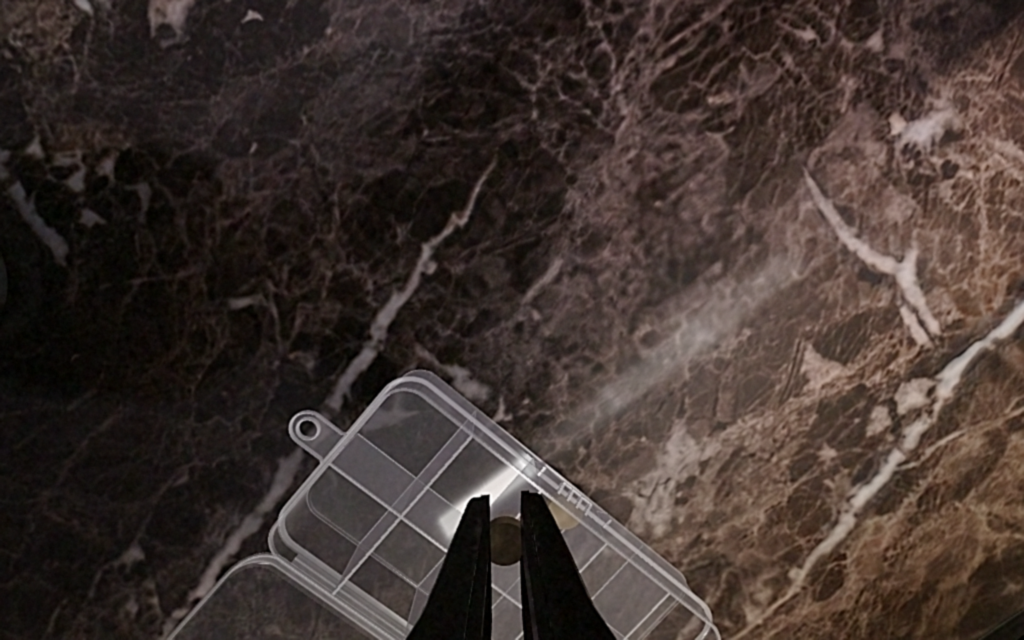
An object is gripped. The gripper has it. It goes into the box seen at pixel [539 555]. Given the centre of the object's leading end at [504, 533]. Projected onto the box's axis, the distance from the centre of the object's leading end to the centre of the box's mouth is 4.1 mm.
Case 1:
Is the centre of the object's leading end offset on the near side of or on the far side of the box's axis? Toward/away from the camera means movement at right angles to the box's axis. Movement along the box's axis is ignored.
near side
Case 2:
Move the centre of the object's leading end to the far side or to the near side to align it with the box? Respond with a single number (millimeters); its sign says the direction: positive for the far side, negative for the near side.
11.0
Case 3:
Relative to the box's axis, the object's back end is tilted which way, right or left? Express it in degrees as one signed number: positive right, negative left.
0
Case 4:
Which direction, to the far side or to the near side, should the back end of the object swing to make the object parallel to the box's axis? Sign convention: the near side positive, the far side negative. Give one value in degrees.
-1
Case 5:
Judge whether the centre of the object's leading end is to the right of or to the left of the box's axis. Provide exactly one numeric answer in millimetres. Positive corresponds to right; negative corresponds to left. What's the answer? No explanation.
-8.9
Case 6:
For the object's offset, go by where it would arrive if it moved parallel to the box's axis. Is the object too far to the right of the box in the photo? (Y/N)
N
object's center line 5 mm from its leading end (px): [505, 546]
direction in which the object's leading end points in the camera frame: [-0.03, -0.11, 0.99]
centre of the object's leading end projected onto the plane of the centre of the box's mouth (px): [504, 523]
